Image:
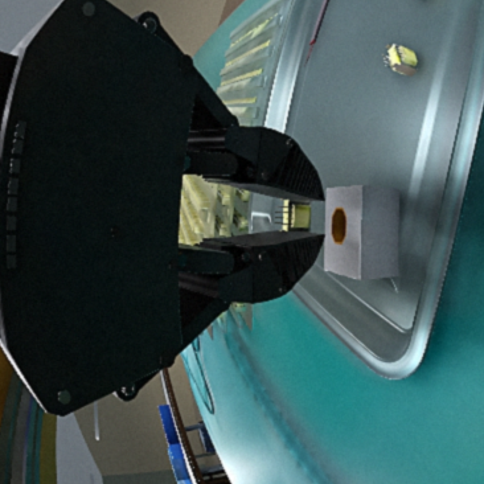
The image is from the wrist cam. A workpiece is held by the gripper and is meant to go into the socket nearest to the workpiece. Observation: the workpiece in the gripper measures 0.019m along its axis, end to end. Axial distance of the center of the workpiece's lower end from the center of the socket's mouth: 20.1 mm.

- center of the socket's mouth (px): (338, 225)
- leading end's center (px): (308, 216)
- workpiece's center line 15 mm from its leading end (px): (284, 215)
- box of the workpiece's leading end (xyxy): [305, 200, 312, 232]
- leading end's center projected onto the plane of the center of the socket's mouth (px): (338, 217)
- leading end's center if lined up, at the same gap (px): (308, 225)
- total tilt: 1°
